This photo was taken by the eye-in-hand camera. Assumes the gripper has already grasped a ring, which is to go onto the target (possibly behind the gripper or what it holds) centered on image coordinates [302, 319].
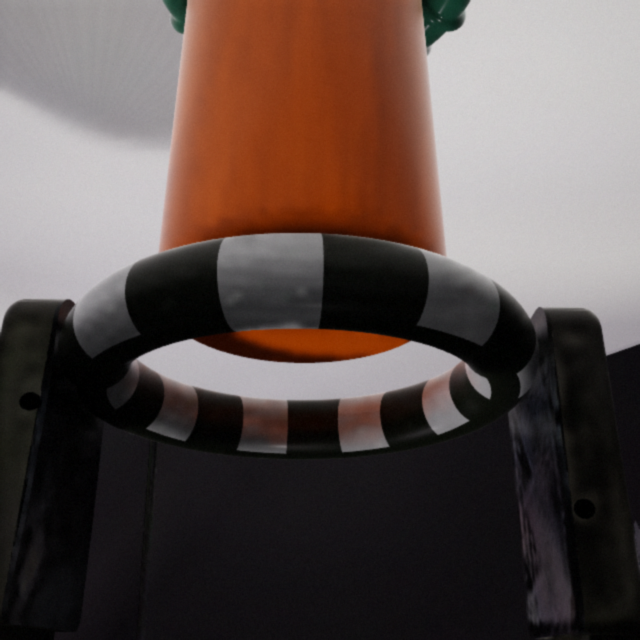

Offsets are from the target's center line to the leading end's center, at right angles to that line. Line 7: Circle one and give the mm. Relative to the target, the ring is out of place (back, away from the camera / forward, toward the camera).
Forward, toward the camera, 2.1 mm
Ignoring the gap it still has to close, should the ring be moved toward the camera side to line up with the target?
No
